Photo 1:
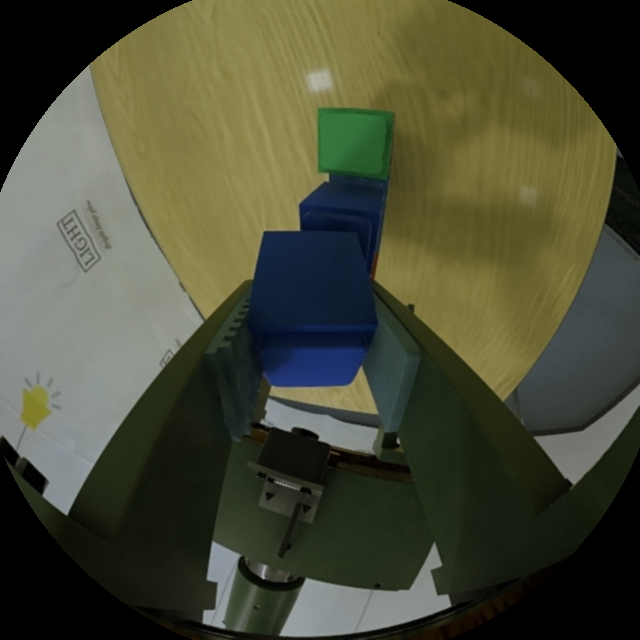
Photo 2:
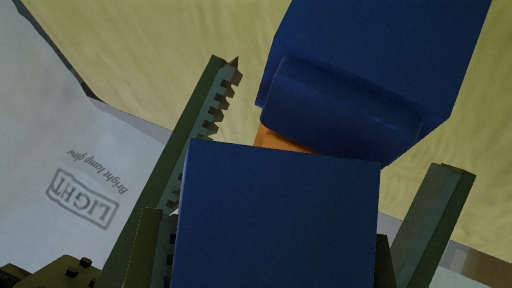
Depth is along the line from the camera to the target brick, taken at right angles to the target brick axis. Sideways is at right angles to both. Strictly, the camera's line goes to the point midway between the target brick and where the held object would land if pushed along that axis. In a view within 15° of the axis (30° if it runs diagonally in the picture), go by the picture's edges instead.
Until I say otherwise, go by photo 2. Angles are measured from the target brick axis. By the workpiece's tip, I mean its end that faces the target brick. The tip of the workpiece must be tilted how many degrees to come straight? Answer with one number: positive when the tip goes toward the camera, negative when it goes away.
-8°

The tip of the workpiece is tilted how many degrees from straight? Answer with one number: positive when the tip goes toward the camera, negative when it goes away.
+8°

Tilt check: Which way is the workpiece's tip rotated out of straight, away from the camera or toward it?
The tip is rotated 8° toward the camera.

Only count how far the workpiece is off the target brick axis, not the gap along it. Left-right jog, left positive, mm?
-7.6 mm

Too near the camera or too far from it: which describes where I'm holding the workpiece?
Too far from it.

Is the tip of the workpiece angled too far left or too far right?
Too far left

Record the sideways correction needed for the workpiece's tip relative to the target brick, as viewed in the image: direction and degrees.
Right, 18°

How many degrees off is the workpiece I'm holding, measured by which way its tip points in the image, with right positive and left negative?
-18°
